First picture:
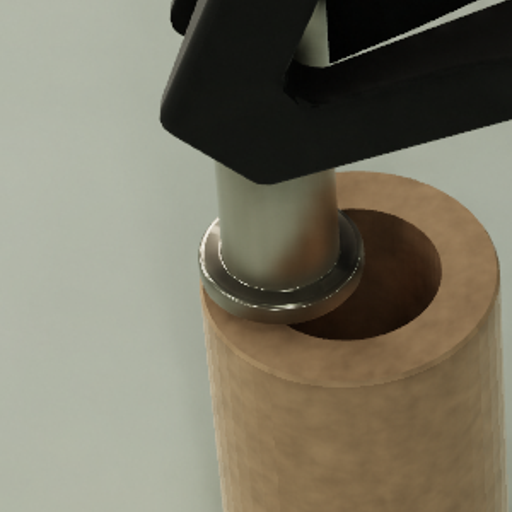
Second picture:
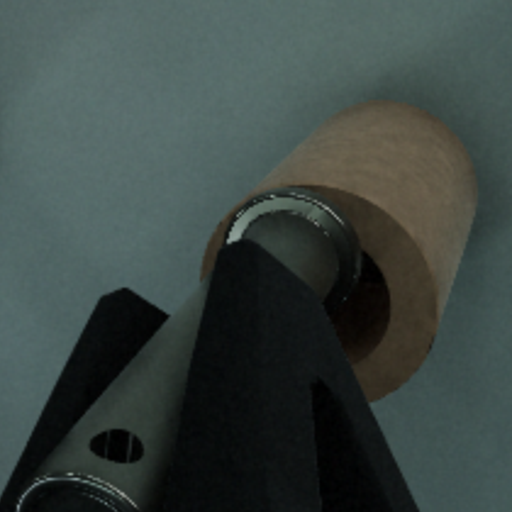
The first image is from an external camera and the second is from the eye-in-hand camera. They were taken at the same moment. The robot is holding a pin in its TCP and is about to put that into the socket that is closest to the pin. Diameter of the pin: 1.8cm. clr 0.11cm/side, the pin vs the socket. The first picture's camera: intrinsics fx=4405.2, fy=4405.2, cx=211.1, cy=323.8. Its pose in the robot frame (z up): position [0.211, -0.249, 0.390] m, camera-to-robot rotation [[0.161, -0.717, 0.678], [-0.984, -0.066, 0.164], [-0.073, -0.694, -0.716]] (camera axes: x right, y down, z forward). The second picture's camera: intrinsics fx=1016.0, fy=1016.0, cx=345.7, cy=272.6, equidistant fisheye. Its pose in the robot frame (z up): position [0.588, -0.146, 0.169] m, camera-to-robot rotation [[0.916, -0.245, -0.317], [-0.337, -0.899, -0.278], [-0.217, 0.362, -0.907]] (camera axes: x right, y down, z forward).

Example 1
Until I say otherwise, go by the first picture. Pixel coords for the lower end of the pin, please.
(281, 267)
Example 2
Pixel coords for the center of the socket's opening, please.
(349, 273)
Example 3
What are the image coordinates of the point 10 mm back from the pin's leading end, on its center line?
(277, 202)
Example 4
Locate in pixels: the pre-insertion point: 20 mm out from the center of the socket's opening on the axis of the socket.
(339, 140)
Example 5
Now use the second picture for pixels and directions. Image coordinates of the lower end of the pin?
(294, 252)
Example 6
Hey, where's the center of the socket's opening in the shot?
(315, 301)
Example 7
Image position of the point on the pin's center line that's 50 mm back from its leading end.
(144, 457)
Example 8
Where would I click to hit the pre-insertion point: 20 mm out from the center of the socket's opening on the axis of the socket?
(272, 370)
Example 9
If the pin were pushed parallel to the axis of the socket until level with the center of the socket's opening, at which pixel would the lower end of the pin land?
(295, 251)
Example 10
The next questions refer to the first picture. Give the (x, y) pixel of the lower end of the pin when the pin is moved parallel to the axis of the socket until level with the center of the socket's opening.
(282, 269)
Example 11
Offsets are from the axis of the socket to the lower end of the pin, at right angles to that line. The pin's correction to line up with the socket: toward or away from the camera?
Toward
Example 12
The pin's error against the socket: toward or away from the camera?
Away
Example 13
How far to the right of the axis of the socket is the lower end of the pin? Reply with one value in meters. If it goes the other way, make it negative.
-0.0072
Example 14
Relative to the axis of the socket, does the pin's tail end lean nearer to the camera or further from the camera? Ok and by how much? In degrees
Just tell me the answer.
0°
